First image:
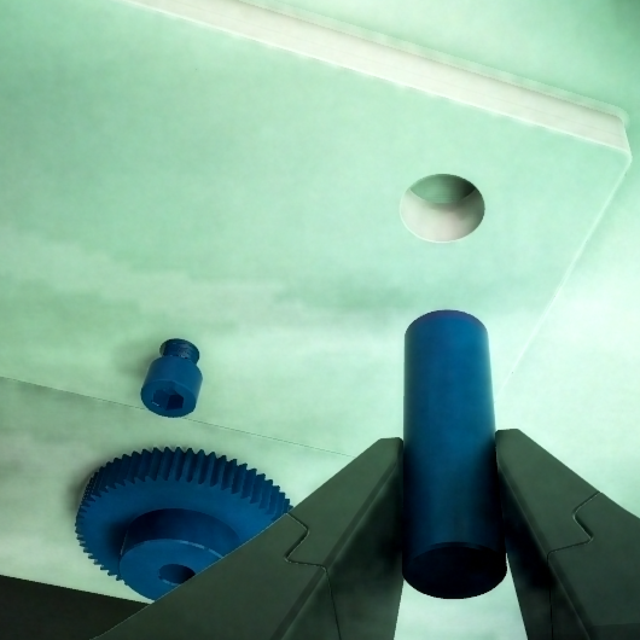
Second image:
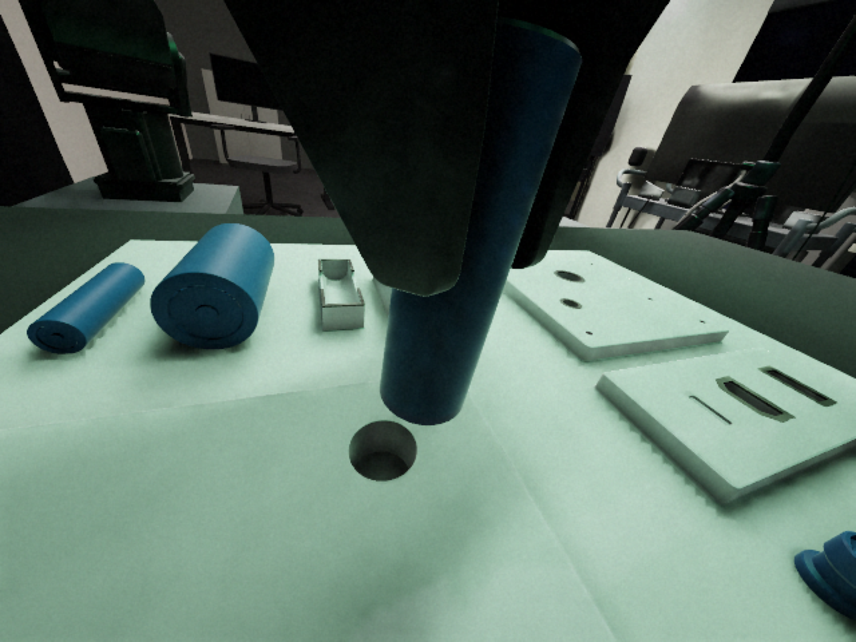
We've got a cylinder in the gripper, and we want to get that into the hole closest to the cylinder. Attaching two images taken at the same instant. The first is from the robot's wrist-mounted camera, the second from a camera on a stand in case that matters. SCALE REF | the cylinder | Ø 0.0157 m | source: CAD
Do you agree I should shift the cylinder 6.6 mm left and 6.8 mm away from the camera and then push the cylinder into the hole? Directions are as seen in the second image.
Not yet. Tilt the cylinder's back end 2.3° left, pivoting on its leading end. Then make that move, and slide it straight in.

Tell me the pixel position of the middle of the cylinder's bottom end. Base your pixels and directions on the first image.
[446, 338]

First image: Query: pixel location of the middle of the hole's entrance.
[442, 209]

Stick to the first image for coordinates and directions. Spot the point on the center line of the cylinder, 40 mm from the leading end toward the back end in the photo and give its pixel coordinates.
[452, 522]

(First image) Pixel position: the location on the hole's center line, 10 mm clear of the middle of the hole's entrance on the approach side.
[442, 240]

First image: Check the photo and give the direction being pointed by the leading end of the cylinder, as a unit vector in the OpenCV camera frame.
[0.01, -0.68, 0.73]

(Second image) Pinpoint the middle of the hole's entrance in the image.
[383, 447]

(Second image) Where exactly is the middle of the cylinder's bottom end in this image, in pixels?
[422, 391]

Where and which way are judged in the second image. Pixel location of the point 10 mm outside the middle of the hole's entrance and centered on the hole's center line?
[385, 421]

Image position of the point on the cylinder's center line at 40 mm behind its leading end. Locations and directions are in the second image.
[478, 146]

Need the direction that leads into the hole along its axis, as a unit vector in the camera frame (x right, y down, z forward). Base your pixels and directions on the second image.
[-0.14, 0.84, 0.52]

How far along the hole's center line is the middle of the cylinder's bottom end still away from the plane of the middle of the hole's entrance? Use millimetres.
27.4 mm

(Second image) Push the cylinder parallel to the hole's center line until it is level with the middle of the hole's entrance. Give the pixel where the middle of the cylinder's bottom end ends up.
[407, 476]

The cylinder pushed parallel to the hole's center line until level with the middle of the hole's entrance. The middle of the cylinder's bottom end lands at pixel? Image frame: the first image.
[446, 246]
